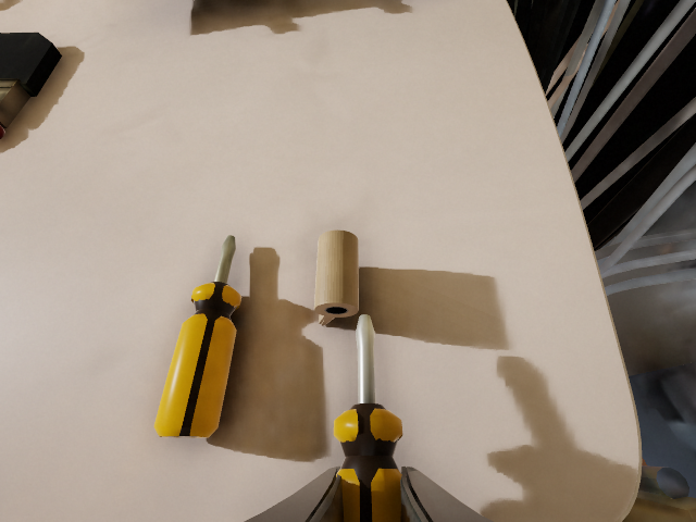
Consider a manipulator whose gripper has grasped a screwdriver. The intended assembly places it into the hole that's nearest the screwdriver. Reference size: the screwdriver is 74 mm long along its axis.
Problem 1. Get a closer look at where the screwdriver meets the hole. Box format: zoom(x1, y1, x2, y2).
zoom(250, 240, 430, 420)
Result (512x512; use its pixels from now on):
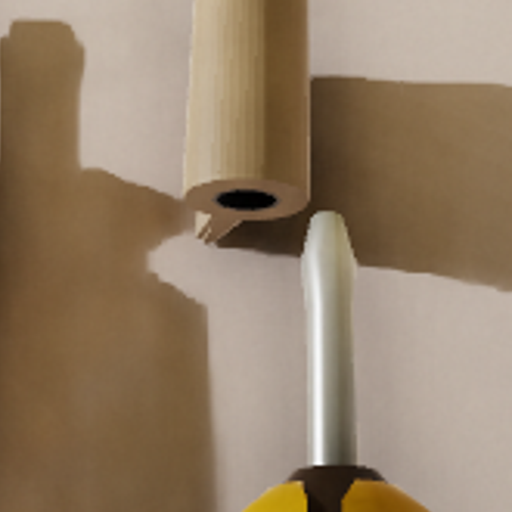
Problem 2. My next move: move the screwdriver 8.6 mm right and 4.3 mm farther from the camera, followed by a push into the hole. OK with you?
Not yet. That move goes the wrong way. Tilt the screwdriver's back end 7° farther from the camera, pivoting on its leading end. Move the screwdriver 8.6 mm left and 4.3 mm farther from the camera. Then push it straight in.
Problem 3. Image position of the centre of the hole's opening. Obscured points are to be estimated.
(246, 200)
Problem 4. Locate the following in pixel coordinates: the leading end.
(326, 217)
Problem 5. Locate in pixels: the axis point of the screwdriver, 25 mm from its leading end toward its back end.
(335, 477)
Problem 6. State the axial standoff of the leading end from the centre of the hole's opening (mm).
3.3 mm
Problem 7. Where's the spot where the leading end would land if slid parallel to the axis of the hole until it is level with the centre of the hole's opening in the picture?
(326, 187)
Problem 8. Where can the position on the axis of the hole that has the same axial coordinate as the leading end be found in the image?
(245, 229)
